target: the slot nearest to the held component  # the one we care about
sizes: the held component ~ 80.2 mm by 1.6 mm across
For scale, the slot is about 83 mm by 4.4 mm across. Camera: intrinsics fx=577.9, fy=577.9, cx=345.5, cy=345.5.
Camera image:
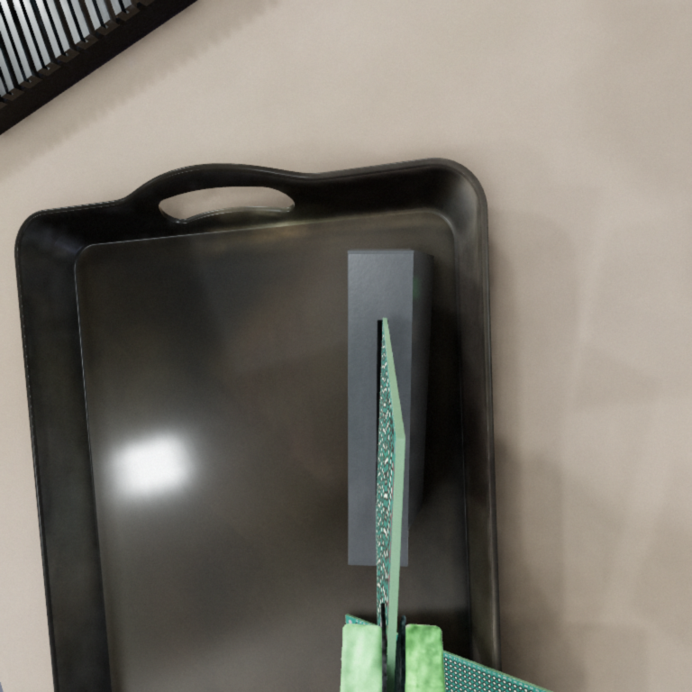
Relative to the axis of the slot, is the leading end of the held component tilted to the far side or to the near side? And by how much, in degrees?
Near side, 1 deg
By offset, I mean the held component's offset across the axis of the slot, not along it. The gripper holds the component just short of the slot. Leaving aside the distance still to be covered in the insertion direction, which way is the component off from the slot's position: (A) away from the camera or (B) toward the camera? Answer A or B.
B
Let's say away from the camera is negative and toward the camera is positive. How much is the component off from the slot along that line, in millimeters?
+4.3 mm
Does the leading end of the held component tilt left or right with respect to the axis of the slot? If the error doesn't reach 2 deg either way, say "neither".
neither
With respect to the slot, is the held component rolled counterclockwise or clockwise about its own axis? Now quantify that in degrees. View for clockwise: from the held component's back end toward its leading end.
Clockwise, 1 deg
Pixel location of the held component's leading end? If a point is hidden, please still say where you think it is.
(381, 420)
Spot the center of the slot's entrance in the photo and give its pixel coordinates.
(381, 421)
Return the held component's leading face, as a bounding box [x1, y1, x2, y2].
[375, 317, 386, 515]
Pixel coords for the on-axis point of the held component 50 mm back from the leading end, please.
(383, 477)
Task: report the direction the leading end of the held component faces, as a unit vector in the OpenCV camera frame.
[0.04, -0.22, 0.98]
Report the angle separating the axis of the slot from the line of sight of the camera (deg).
19 deg
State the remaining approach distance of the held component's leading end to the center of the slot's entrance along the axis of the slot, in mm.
11.7 mm
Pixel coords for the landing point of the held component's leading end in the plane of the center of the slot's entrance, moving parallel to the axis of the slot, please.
(380, 411)
